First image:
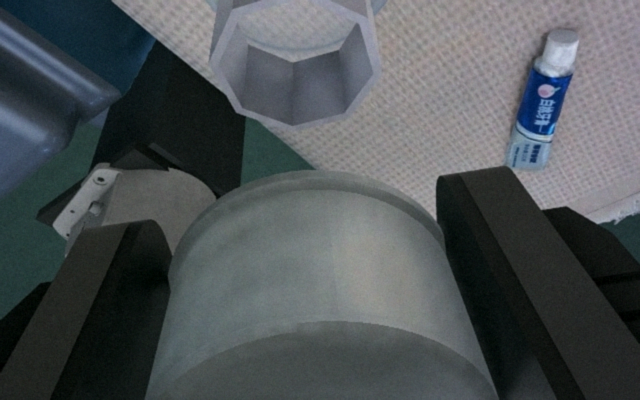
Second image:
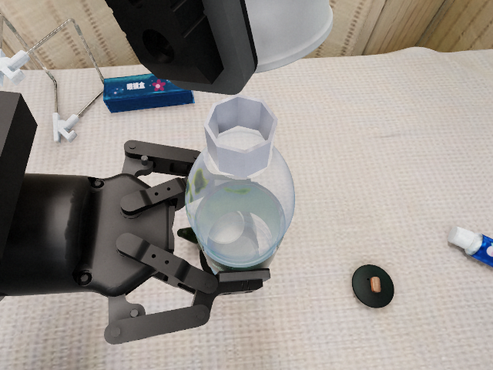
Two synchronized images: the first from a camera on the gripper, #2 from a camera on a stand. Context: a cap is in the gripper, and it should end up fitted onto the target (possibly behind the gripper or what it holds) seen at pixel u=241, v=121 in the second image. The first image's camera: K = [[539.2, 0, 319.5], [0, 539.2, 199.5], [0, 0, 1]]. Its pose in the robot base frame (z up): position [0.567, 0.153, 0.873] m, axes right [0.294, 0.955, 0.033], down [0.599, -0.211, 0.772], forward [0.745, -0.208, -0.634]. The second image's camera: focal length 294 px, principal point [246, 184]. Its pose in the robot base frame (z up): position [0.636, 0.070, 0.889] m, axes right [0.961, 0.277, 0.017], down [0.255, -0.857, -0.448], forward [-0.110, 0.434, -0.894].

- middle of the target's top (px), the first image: [296, 69]
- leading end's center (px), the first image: [313, 291]
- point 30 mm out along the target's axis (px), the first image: [298, 223]
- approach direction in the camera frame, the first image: [-0.03, -0.77, 0.63]
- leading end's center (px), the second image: [262, 34]
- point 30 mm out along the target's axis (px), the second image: [241, 51]
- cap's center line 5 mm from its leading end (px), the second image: [258, 14]
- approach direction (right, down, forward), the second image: [-0.02, 0.45, 0.89]
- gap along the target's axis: 36.4 mm
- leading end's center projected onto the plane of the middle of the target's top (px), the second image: [255, 125]
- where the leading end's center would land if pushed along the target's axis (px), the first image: [307, 96]
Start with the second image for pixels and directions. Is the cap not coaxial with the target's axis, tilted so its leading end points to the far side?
no
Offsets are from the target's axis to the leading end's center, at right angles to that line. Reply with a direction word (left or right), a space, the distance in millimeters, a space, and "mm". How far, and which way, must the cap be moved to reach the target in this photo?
left 5.4 mm
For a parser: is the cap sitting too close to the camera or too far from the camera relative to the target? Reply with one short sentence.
It is too close to the camera.
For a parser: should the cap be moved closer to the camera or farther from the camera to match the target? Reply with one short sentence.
It should be moved farther from the camera.
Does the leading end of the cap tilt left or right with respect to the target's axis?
right
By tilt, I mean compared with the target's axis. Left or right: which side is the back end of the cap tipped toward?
Left
